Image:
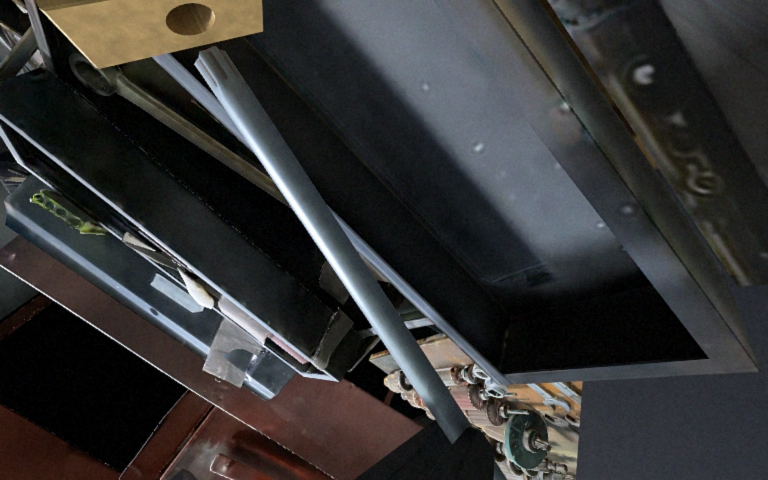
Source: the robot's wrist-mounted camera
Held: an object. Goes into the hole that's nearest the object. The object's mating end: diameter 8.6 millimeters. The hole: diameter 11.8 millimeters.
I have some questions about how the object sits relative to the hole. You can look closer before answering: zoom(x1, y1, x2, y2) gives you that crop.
zoom(140, 0, 360, 220)
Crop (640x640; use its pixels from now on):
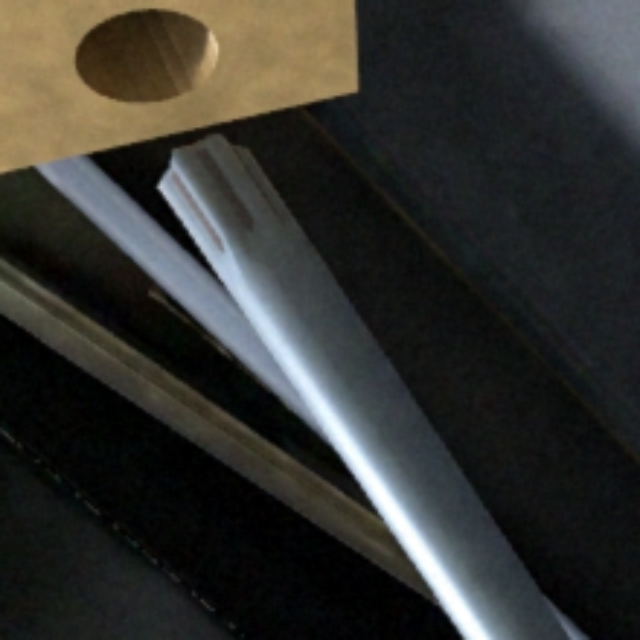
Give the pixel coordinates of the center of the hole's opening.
(149, 58)
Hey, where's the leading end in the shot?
(199, 161)
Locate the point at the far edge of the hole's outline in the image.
(168, 99)
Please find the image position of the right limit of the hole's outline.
(217, 41)
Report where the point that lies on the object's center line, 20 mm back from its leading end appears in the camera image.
(331, 359)
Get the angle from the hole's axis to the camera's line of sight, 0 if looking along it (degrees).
57
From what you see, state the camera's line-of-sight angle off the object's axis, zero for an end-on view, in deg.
62
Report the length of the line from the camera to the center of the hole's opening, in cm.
11.2 cm
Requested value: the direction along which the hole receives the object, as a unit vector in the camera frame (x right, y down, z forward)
[-0.40, -0.91, -0.11]
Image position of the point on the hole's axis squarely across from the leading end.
(192, 149)
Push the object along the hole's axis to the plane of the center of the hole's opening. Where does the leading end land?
(157, 72)
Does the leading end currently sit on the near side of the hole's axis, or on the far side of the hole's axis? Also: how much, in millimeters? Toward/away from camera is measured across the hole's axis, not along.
1.9 mm to the far side
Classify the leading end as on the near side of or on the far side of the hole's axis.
Far side
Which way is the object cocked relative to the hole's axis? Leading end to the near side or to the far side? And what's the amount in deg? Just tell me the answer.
1 degree to the near side
